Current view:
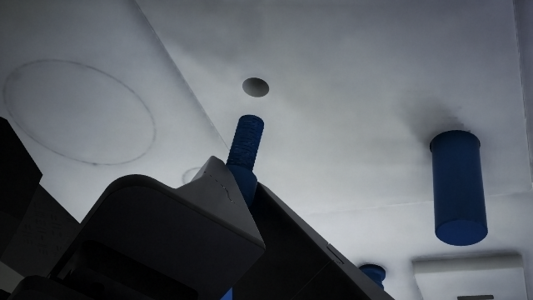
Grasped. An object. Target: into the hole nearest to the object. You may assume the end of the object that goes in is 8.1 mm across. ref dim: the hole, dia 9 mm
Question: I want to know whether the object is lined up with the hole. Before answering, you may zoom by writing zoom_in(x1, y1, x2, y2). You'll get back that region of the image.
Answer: zoom_in(170, 20, 360, 210)
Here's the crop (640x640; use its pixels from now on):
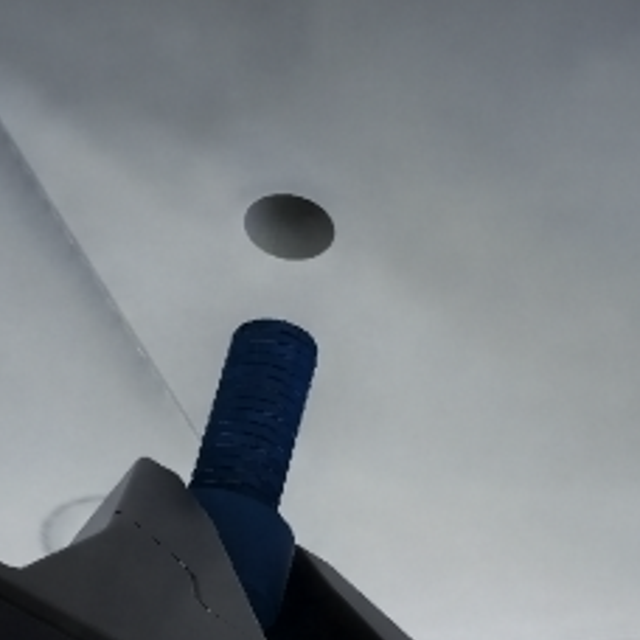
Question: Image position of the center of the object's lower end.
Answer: [275, 345]
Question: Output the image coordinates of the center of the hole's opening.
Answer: [288, 228]
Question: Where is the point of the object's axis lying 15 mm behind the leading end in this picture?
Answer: [238, 478]
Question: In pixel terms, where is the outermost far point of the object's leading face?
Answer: [270, 370]
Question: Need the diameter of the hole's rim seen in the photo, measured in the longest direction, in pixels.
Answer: 90
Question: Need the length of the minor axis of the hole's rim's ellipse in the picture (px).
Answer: 63
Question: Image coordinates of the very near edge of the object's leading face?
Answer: [280, 319]
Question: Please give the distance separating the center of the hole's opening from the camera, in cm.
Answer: 21.2 cm
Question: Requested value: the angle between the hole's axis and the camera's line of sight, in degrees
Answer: 46
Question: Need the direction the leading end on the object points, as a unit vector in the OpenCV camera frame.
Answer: [0.20, -0.81, 0.55]
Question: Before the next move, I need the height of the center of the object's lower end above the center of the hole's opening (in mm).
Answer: 19.5
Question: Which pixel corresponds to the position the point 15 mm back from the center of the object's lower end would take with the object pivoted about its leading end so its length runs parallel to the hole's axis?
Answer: [250, 471]
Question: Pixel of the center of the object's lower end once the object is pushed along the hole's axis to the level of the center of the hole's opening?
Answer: [305, 198]
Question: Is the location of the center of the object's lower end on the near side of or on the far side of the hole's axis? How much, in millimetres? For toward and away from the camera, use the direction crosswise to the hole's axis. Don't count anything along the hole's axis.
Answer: 4.6 mm to the near side
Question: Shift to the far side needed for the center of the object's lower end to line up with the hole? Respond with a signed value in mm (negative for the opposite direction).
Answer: 4.6
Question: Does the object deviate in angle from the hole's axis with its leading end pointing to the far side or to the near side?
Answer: Near side
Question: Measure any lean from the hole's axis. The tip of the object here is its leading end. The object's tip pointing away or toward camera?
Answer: toward
